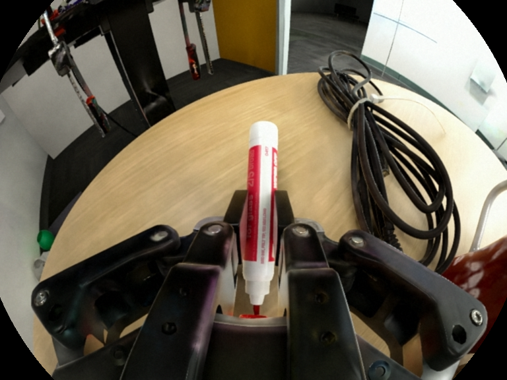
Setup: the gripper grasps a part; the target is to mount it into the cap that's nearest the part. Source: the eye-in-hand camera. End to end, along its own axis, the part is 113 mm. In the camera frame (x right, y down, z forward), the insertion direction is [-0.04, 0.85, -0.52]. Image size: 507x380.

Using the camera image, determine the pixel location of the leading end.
(256, 314)
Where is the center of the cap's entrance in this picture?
(253, 316)
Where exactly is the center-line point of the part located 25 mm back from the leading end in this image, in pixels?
(258, 271)
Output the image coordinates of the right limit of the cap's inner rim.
(266, 316)
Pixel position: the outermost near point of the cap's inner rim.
(253, 318)
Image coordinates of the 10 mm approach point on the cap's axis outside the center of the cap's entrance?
(254, 299)
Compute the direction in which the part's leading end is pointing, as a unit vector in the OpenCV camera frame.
[-0.05, 0.96, -0.29]
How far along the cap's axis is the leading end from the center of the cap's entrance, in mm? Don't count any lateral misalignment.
1 mm
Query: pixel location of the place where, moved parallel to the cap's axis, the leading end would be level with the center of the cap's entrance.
(256, 316)
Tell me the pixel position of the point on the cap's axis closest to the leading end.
(254, 314)
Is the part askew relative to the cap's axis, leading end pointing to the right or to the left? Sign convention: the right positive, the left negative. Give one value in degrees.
-0.5
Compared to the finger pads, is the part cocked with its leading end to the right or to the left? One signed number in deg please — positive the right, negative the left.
-0.6
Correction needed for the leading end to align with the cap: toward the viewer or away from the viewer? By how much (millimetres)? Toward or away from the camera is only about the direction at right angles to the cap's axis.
Hard to tell from this view: probably between 7 mm toward and 14 mm away. I'd look again from closer, or from another side.
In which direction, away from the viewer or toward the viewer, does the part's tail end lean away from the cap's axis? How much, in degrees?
Toward, 15.0°
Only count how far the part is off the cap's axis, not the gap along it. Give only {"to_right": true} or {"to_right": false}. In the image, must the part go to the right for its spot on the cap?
{"to_right": false}
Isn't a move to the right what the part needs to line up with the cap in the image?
No
